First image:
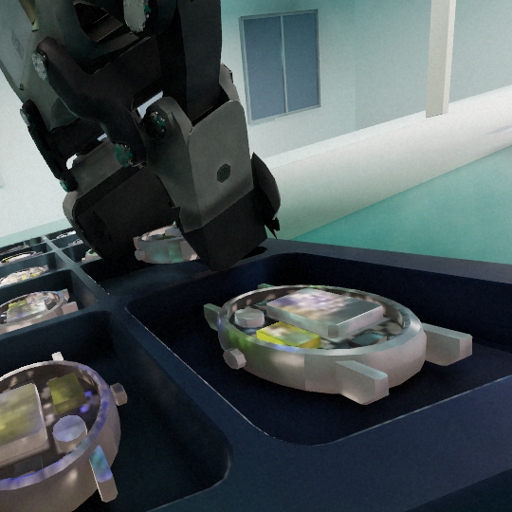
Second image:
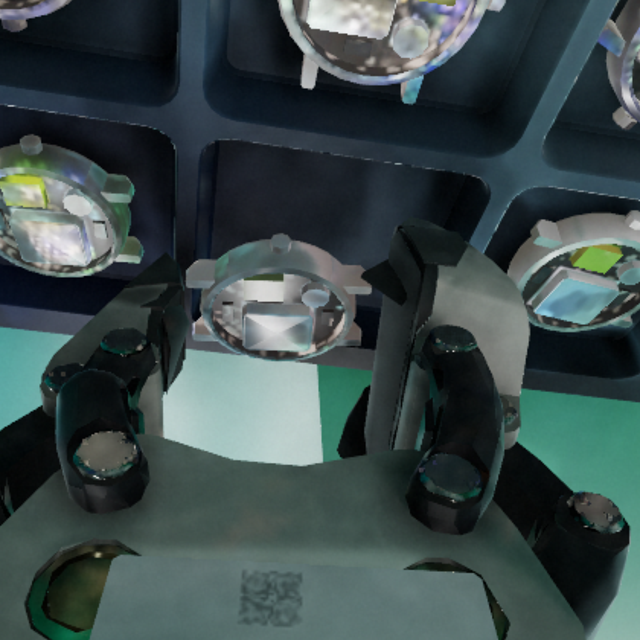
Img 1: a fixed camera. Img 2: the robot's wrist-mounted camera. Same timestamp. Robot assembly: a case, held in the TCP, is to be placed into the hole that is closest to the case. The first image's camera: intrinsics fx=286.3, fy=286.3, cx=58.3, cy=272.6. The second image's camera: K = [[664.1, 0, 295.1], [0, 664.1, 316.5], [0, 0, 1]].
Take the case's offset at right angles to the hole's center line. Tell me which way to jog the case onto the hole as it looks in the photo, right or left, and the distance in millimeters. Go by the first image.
Left, 11.7 millimeters
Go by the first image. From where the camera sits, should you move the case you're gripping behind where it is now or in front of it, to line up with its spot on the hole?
Behind
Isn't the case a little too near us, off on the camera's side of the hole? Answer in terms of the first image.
Yes
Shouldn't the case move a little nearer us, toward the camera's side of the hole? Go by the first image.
No
